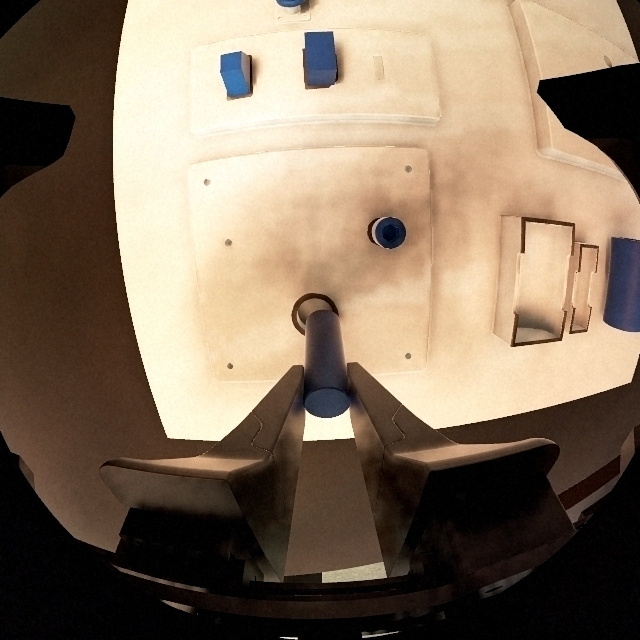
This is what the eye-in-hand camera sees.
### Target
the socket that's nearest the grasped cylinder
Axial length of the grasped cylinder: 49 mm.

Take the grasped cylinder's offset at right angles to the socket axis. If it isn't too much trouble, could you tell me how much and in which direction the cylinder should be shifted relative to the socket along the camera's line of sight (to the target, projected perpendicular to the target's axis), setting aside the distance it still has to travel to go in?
3.0 mm toward the camera

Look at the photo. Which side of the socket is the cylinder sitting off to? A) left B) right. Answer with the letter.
B

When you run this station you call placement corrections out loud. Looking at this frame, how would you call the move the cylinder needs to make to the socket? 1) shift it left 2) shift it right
1

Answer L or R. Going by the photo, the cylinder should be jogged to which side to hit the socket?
L

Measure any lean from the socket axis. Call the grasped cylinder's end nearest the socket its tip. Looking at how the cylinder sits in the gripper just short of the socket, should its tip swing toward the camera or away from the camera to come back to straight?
Its tip should swing 15° away from the camera.
